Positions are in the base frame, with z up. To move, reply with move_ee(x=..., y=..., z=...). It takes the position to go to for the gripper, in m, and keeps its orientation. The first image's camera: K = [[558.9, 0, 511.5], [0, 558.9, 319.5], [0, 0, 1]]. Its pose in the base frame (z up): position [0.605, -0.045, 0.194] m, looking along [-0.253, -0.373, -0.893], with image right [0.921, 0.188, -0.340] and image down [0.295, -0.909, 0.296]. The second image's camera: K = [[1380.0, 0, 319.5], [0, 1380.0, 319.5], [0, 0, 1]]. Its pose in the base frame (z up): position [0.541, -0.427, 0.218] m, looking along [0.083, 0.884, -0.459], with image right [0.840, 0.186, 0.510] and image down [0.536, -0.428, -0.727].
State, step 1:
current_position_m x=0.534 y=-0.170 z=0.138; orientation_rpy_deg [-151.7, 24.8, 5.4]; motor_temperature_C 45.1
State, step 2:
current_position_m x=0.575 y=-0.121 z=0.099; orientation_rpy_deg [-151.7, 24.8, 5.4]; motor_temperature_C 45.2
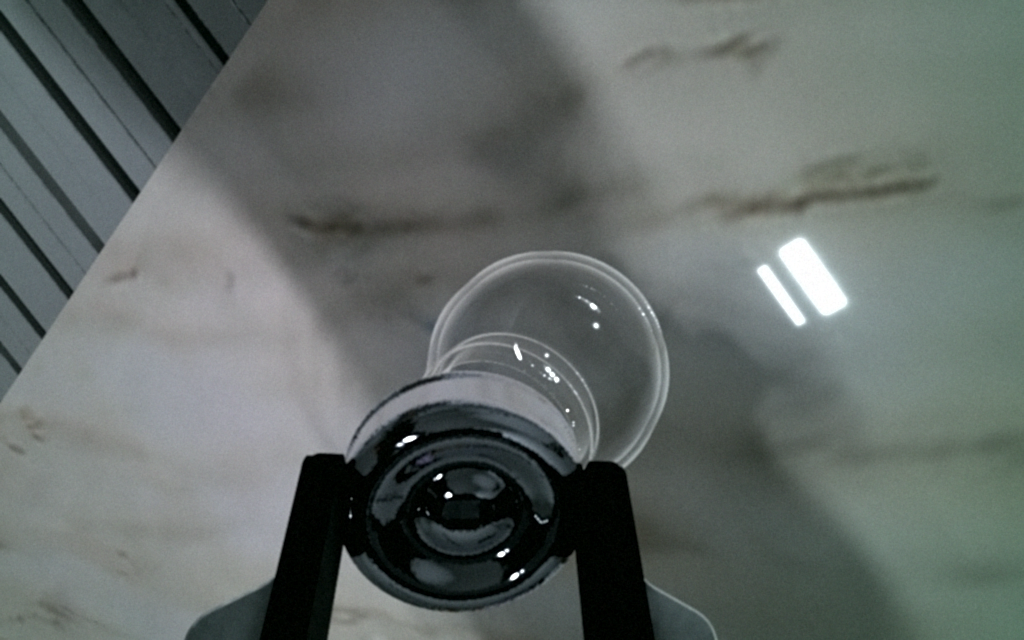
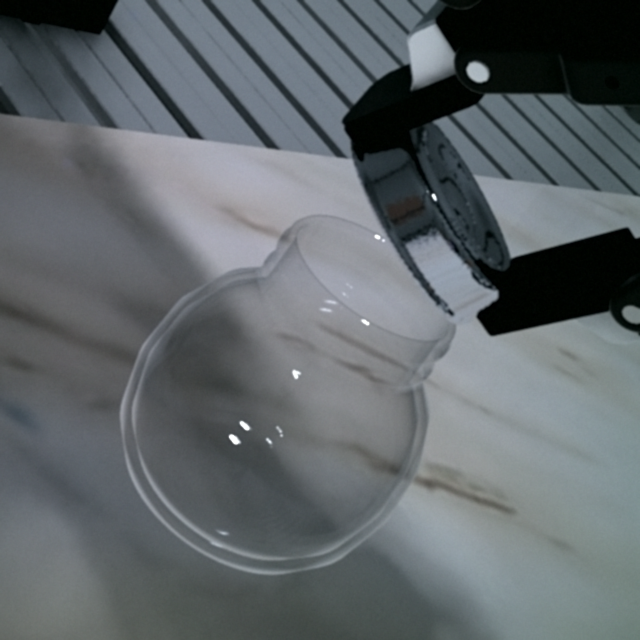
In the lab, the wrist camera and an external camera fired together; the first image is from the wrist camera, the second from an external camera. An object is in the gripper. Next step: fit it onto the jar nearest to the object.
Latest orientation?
[-151.7, 24.8, 5.4]

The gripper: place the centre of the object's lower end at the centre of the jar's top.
move_ee(x=0.575, y=-0.121, z=0.083)
